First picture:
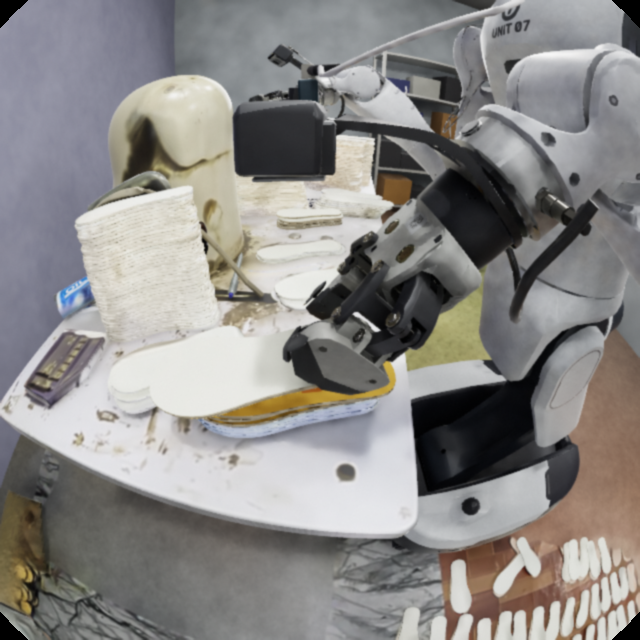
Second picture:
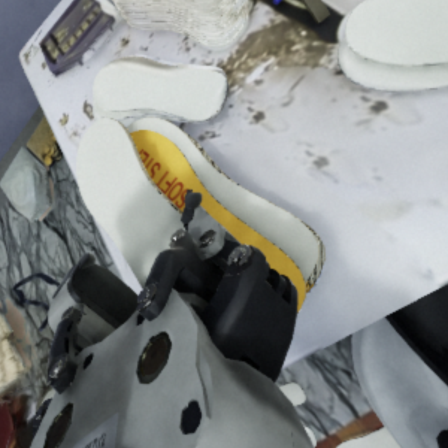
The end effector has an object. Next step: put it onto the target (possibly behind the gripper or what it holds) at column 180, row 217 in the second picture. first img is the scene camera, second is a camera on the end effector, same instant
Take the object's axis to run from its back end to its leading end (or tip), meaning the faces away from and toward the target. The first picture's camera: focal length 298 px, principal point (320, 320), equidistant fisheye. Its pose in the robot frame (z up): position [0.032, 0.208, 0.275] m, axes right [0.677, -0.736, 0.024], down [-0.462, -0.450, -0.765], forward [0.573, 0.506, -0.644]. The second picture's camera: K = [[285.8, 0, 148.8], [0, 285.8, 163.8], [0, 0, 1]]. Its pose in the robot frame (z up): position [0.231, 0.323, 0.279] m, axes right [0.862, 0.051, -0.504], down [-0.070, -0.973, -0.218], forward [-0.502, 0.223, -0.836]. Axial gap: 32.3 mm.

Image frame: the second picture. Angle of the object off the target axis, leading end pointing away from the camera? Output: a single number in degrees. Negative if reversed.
-16
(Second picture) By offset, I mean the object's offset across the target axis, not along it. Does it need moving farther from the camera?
No.
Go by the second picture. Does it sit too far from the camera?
Yes.
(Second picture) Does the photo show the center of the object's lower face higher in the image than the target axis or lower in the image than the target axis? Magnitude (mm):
higher, 4.0 mm
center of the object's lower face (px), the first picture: (251, 371)
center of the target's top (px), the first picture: (288, 381)
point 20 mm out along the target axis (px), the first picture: (287, 366)
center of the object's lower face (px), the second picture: (126, 202)
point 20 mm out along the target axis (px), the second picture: (169, 215)
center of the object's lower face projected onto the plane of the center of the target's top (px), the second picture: (148, 206)
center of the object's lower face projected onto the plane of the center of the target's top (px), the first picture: (257, 395)
